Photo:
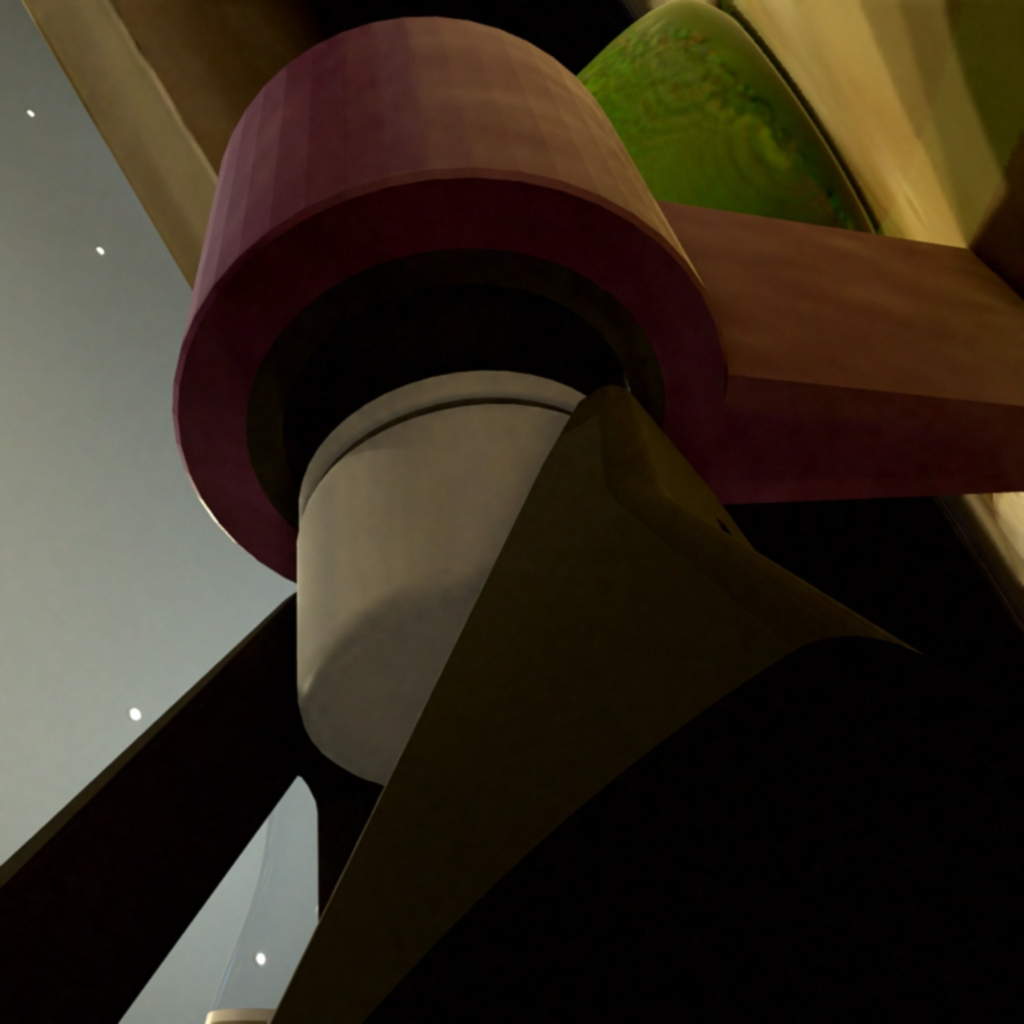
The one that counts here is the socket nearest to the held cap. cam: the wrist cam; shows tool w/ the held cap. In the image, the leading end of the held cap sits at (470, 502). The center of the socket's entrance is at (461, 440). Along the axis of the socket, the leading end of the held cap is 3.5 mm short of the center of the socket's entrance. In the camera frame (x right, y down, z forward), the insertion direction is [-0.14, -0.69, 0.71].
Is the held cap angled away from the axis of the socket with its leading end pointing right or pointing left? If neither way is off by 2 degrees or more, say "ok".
ok

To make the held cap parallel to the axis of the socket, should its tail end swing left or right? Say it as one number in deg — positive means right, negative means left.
-1

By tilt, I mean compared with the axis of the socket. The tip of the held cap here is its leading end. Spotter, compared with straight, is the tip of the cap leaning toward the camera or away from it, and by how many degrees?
Toward the camera, 3°

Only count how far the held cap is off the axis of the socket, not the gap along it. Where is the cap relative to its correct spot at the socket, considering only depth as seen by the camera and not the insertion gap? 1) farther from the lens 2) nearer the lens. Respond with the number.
1

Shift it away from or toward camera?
Toward
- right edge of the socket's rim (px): (632, 414)
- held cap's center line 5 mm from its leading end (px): (477, 542)
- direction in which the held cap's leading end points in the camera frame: [-0.16, -0.72, 0.67]
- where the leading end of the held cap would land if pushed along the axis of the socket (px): (466, 476)
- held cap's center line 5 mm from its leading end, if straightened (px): (476, 541)
